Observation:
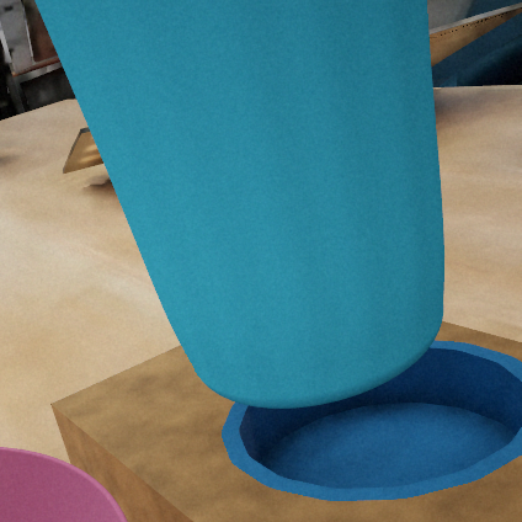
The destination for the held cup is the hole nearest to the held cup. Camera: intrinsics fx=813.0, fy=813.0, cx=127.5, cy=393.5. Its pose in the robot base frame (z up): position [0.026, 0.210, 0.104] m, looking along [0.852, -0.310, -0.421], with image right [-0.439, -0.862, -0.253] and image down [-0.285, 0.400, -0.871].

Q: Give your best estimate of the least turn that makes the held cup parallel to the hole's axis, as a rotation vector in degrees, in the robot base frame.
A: [5, 1, 0]
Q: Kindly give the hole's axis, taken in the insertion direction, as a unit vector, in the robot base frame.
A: [0.00, 0.00, -1.00]
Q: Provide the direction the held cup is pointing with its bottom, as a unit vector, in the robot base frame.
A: [0.03, -0.09, -1.00]
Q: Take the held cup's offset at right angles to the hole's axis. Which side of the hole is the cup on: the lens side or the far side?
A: the far side
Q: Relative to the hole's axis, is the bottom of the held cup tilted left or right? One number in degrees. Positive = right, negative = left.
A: +3
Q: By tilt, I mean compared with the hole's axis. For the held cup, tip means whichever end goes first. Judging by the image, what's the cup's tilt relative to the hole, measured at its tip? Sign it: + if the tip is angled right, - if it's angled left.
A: 3°
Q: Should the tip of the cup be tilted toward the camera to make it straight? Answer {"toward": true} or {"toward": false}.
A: {"toward": true}
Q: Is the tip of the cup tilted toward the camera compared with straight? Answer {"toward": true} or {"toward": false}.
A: {"toward": false}
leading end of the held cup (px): [316, 347]
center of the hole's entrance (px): [376, 408]
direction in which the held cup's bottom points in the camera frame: [0.32, 0.83, 0.47]
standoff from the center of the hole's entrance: 12.4 mm
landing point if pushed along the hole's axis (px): [324, 396]
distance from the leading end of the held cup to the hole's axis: 13.8 mm
